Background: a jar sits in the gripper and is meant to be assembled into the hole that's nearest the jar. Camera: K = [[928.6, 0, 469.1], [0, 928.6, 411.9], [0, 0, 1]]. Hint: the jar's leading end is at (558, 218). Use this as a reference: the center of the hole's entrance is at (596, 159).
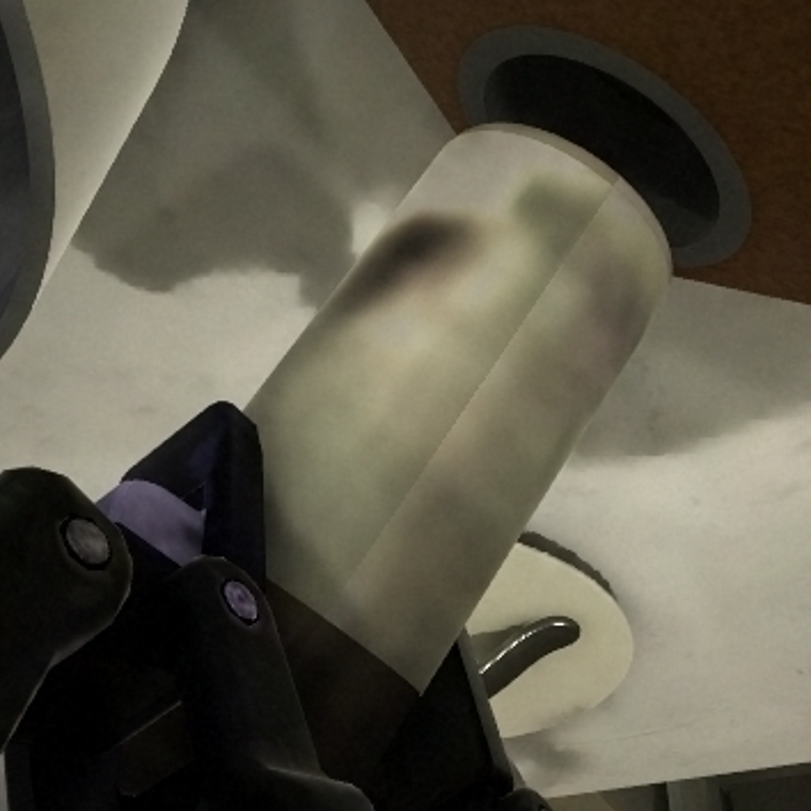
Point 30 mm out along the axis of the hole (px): (506, 288)
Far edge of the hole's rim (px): (561, 209)
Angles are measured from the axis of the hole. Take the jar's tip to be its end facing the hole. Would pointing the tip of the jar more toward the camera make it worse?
No
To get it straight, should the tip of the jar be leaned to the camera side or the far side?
Lean it 6° to the camera side.
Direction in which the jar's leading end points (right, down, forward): [0.54, -0.78, 0.32]
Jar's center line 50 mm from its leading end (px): (398, 440)
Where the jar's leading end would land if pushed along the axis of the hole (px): (598, 160)
